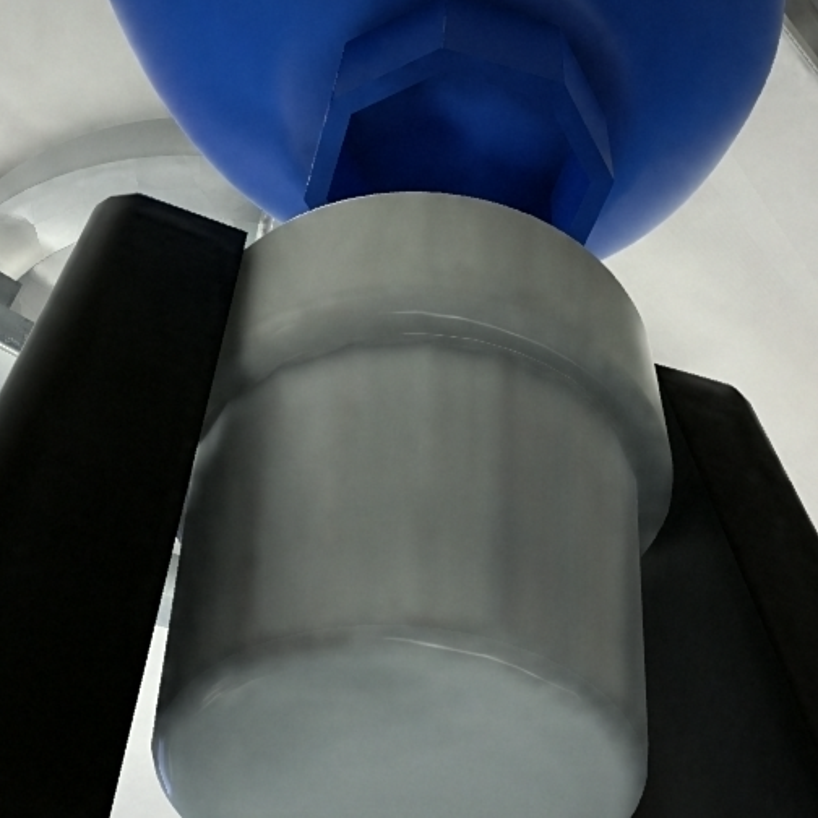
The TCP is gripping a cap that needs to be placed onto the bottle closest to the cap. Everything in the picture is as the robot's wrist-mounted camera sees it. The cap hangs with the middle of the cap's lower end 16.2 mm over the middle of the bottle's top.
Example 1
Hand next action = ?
Move the cap 1.6 mm right and 2.1 mm to the near side. Then push it straight on.
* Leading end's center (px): (418, 382)
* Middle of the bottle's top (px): (457, 191)
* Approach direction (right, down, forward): [0.05, -0.61, 0.79]
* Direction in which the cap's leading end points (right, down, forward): [0.05, -0.60, 0.80]
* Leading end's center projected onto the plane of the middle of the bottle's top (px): (430, 217)
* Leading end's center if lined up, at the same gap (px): (451, 355)
